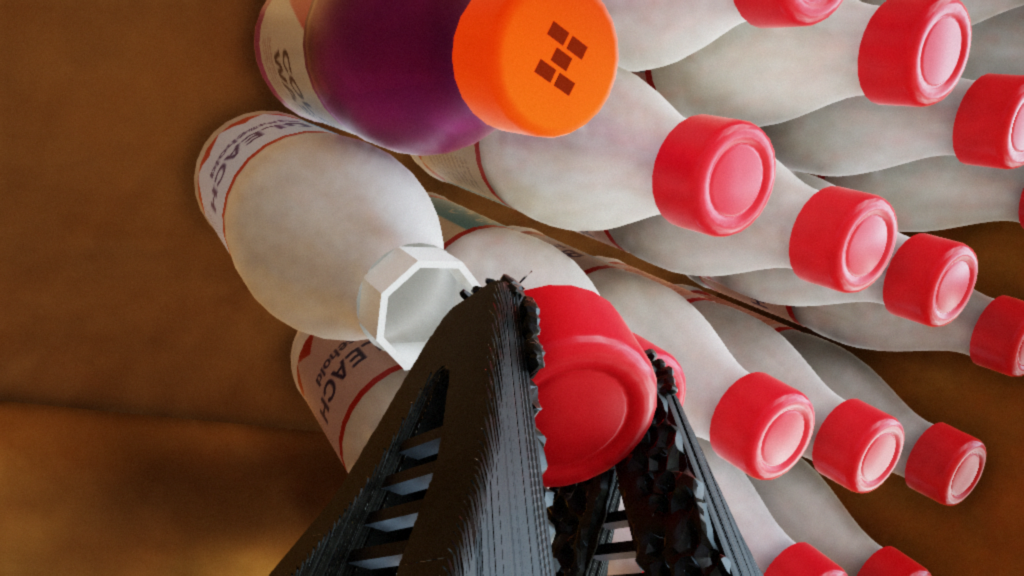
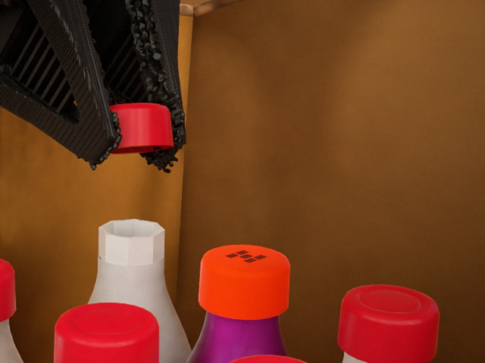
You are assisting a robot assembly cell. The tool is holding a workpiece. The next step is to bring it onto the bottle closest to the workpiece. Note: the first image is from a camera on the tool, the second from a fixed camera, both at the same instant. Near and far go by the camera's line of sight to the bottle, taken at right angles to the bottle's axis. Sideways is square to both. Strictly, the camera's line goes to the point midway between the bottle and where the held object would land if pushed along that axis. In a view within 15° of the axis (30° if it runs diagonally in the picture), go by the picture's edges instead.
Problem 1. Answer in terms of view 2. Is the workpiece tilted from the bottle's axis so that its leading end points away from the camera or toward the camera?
Toward

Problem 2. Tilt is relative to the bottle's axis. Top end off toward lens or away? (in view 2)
away

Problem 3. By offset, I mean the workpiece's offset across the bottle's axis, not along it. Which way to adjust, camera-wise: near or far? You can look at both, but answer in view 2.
Far.

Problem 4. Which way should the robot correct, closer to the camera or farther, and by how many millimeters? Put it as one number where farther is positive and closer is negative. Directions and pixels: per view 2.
+6.3 mm

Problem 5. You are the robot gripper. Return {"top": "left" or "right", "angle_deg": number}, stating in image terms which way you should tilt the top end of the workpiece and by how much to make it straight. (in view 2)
{"top": "right", "angle_deg": 6}
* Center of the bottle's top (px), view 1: [433, 315]
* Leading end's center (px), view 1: [543, 363]
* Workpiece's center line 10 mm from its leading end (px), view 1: [562, 401]
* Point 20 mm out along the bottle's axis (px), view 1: [479, 353]
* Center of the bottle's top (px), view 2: [131, 228]
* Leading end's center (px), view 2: [132, 149]
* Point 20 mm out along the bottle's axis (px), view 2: [133, 176]
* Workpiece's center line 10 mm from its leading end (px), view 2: [129, 121]
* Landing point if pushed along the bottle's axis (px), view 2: [130, 233]
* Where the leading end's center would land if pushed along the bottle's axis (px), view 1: [461, 303]

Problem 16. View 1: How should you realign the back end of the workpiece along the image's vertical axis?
Tilt it up

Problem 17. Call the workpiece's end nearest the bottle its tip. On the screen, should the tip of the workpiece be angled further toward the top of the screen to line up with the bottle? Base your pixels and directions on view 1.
No
